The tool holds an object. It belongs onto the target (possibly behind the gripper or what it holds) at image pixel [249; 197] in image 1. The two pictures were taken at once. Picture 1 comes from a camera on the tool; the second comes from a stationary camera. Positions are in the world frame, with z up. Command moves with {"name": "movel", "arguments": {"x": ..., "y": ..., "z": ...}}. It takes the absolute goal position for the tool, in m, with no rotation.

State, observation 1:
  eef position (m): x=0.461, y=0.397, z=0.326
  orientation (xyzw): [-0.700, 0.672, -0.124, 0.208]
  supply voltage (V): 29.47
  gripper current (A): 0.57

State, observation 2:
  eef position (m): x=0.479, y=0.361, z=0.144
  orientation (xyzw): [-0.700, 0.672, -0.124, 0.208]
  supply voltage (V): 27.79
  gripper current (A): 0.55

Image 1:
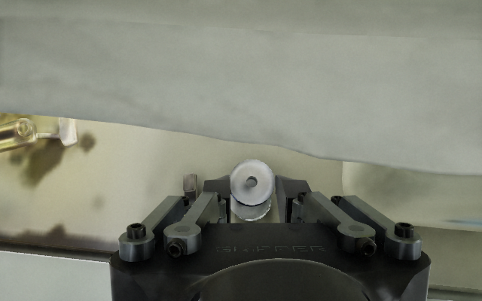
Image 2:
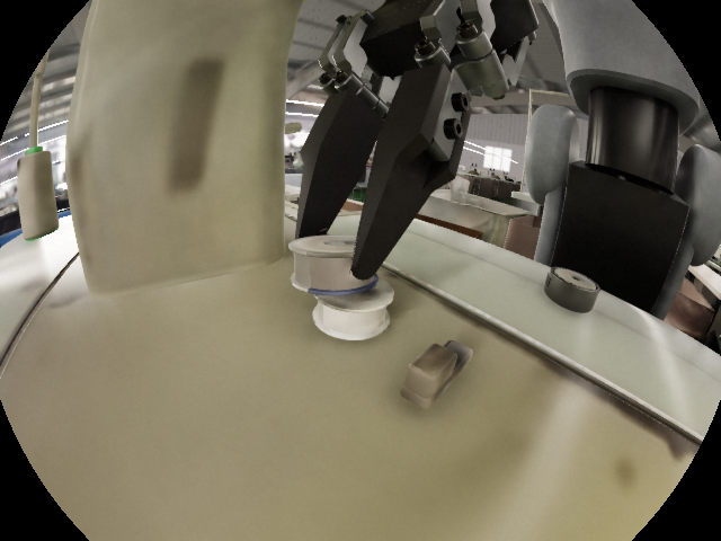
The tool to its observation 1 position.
{"name": "movel", "arguments": {"x": 0.461, "y": 0.397, "z": 0.326}}
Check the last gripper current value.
0.55 A
